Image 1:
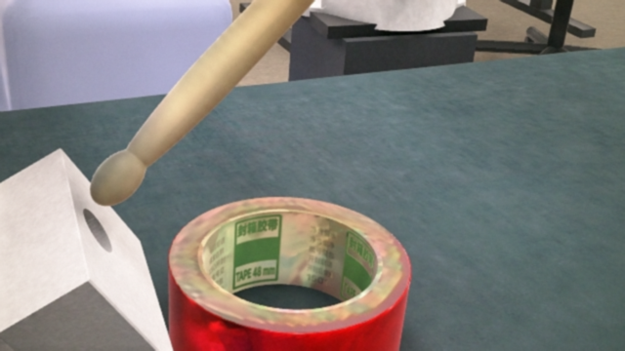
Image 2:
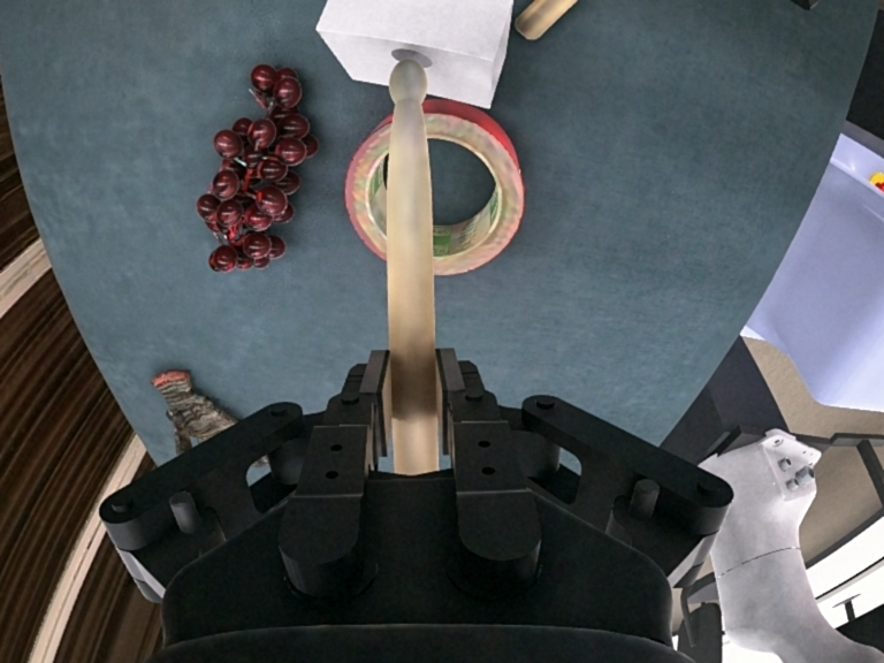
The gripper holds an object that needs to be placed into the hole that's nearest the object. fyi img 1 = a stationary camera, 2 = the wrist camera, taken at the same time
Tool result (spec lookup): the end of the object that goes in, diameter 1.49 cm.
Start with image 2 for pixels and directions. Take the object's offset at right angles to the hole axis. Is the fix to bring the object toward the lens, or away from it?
Away from the lens, 9.9 mm.

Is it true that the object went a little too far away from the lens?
No

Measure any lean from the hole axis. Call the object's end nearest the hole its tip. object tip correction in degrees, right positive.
15

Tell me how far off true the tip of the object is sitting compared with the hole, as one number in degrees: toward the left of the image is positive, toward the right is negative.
15°

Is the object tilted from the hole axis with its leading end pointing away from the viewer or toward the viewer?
Away

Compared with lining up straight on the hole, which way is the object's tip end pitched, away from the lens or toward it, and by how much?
Away from the lens, 13°

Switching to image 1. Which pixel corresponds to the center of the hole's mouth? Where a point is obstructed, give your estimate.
[97, 230]

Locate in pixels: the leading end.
[95, 202]

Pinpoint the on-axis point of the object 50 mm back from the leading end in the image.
[193, 98]

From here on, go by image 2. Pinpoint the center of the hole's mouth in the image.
[411, 58]

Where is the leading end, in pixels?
[408, 60]

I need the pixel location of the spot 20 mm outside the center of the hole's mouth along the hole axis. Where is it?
[397, 99]

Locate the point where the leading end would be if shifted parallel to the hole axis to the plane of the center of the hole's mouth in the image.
[412, 49]

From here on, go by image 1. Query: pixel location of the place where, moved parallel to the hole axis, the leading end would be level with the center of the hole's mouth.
[81, 210]

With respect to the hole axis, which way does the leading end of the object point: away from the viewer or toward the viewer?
Toward

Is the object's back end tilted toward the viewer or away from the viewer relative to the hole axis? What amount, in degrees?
Away, 10 degrees

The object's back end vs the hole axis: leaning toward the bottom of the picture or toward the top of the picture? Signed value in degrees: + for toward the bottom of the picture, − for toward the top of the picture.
-17

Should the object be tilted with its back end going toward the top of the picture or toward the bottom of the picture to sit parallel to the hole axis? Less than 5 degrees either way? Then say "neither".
Down
